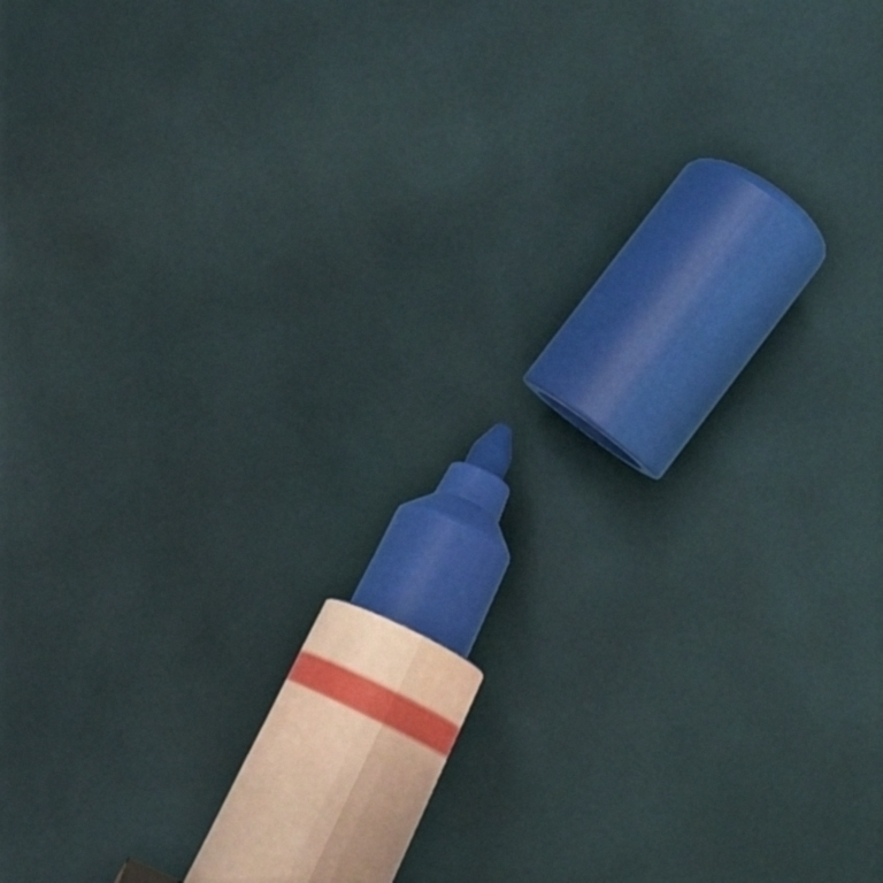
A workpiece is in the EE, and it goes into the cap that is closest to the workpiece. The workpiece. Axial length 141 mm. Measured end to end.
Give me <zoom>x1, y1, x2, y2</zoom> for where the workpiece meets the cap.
<zoom>170, 110, 690, 630</zoom>
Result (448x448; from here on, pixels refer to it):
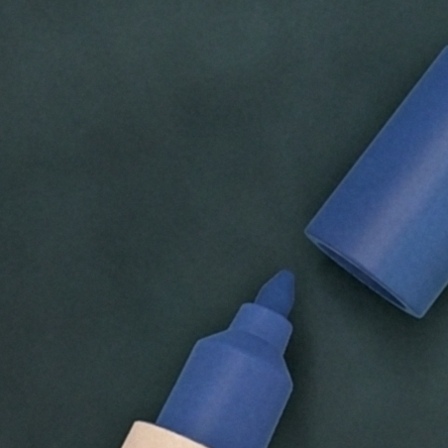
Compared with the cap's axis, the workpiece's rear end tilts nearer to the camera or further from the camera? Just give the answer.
nearer
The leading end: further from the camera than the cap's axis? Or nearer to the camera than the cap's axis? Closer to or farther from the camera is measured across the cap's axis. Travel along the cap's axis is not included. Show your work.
Leading end at (288, 272), cap at (361, 275)
Gap along the axis ≈ 5.4 mm
Pushed straight in, it lands at (314, 238)
Its miss has a component of 1.4 px nearer to the camera
Scale that way ≈ 0.56 px/mm
Offset = 1.4 / 0.56 = 2.5 mm
Answer: nearer
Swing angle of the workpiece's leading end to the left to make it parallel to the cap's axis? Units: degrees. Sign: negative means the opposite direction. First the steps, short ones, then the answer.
Leading end at (288, 272)
20 mm back along its center line: (222, 412)
If it were straight, that would be at (194, 395)
The difference has a component of 32.6 px to the right
At about 8.0 px/mm, that's 32.6 / 8.0 = 4.1 mm
Its rear end leans asin(4.1 / 20) = 12° that way, so its leading end points to the left
Answer: -12
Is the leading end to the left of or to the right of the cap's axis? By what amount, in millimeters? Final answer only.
7.7 mm left
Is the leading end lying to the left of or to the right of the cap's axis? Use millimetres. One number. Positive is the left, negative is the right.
+7.7
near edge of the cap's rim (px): (365, 273)
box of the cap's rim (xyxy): [318, 242, 404, 307]
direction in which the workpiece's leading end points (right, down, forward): [0.42, -0.86, 0.29]
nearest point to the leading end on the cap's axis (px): (335, 308)
